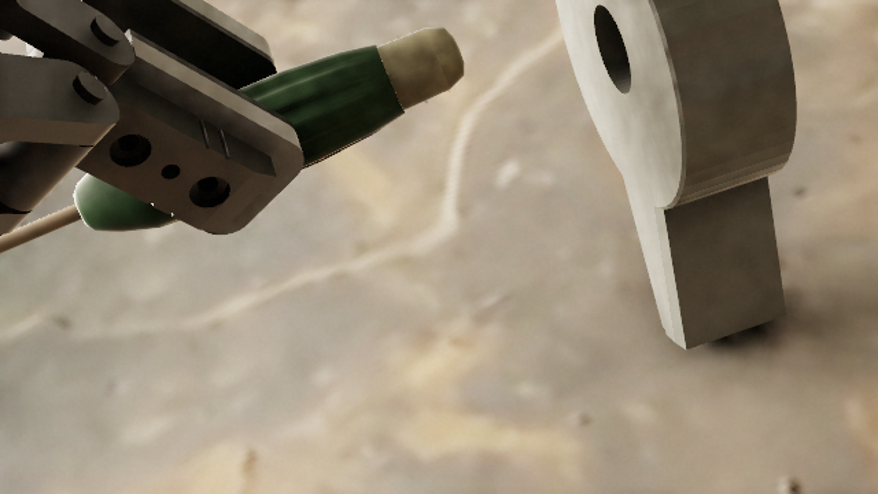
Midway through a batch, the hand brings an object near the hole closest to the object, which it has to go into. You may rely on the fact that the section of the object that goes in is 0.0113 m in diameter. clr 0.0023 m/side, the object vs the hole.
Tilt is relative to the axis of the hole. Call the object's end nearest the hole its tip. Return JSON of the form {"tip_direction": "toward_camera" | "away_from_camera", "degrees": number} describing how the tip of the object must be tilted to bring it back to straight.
{"tip_direction": "away_from_camera", "degrees": 12}
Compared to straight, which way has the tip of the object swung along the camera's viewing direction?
Toward the camera
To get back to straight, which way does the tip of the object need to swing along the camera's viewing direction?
Away from the camera
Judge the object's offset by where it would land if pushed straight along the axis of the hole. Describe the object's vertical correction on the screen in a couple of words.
Move it down
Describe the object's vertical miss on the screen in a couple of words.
Too far up
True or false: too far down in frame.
False
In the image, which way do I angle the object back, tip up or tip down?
Tip down
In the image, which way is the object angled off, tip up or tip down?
Tip up
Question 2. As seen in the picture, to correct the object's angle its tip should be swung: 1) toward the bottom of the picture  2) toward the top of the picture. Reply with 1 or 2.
1
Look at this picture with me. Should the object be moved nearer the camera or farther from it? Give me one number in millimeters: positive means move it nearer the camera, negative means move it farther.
-4.8 mm
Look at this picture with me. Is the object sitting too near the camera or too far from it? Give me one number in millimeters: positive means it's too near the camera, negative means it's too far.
+4.8 mm
